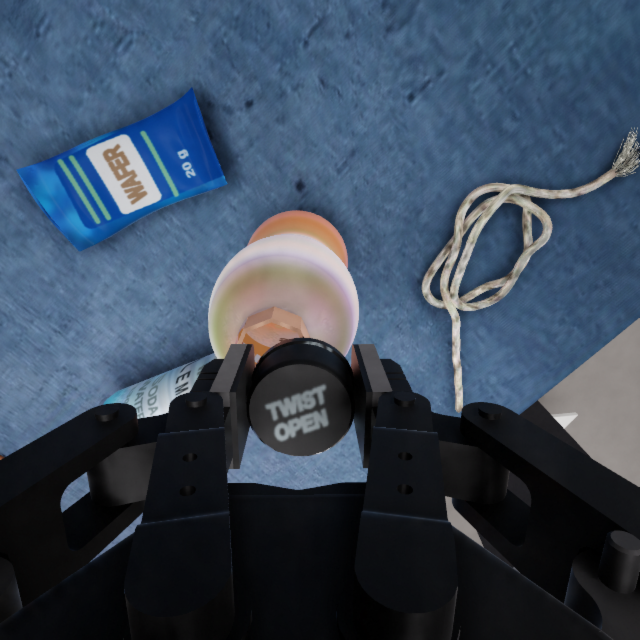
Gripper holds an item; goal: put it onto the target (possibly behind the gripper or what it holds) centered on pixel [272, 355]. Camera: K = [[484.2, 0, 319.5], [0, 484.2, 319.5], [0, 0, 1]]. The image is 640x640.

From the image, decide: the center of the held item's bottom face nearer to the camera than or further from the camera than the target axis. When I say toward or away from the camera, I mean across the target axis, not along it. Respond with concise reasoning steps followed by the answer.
Leading end at (303, 386), target at (272, 355)
Gap along the axis ≈ 16.2 mm
Pushed straight on, it lands at (303, 365)
Its miss has a component of 6.1 px further from the camera
Scale that way ≈ 2.65 px/mm
Offset = 6.1 / 2.65 = 2.3 mm
So: Further
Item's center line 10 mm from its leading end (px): (302, 400)
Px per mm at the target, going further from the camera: 2.7
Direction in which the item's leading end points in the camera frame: [-0.02, -0.30, 0.95]
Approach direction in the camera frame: [-0.01, -0.32, 0.95]
